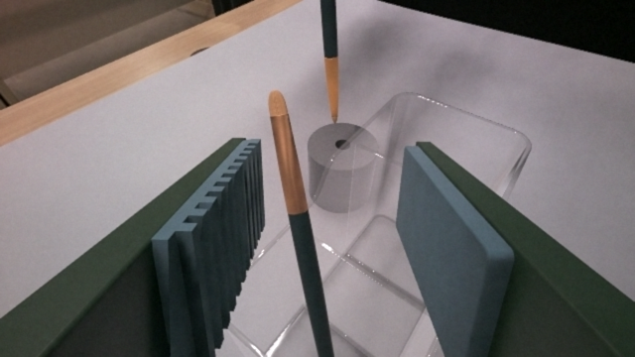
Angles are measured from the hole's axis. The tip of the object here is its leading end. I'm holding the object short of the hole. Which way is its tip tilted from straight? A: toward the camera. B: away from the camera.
A
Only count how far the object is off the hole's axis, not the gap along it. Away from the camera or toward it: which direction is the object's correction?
Away from the camera.
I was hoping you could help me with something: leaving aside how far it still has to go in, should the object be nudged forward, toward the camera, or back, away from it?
back
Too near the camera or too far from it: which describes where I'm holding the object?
Too near the camera.
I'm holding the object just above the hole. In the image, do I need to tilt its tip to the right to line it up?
No
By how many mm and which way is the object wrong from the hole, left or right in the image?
5.7 mm left
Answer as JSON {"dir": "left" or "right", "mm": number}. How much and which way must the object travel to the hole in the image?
{"dir": "right", "mm": 5.7}
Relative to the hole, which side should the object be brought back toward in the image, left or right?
Right
